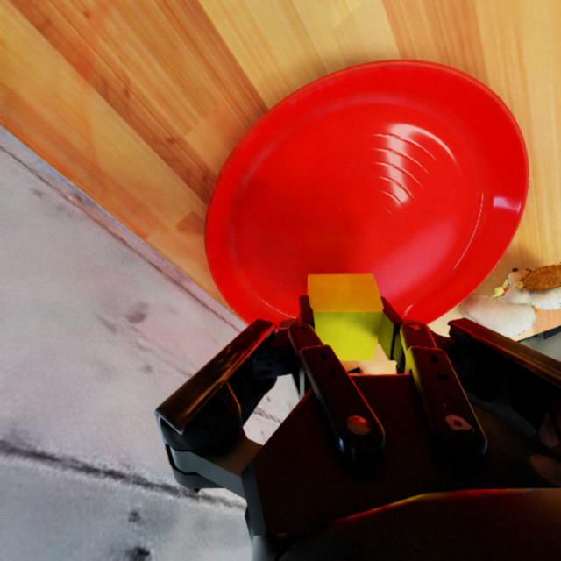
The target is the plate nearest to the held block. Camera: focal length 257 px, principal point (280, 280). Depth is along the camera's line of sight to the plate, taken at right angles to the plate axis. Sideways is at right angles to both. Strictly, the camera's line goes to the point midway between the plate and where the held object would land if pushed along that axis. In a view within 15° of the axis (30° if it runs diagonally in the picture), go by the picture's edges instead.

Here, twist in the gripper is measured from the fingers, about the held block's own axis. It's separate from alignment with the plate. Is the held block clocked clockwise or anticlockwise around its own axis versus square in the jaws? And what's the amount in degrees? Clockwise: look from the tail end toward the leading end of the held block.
clockwise, 2°
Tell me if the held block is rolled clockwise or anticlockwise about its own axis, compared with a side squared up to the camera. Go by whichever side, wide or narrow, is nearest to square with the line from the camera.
clockwise
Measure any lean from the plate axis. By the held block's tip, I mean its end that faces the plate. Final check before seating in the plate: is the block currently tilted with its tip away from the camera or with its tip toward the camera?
It is tilted with its tip 8° away from the camera.
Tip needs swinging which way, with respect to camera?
Toward the camera.
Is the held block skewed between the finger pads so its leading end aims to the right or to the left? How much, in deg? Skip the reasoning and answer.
left, 2°
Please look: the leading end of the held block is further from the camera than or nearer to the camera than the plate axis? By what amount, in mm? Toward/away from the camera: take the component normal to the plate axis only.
further, 22.0 mm
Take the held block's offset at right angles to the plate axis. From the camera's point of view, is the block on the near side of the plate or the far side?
The far side.
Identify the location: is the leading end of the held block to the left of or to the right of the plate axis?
left
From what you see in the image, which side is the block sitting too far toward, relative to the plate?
The left
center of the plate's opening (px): (357, 257)
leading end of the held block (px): (337, 299)
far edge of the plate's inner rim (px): (384, 340)
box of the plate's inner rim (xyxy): [208, 67, 525, 347]
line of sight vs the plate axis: 38°
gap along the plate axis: 6.8 mm
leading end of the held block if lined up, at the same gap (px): (360, 263)
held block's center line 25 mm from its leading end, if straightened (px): (346, 329)
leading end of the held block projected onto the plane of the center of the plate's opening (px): (335, 293)
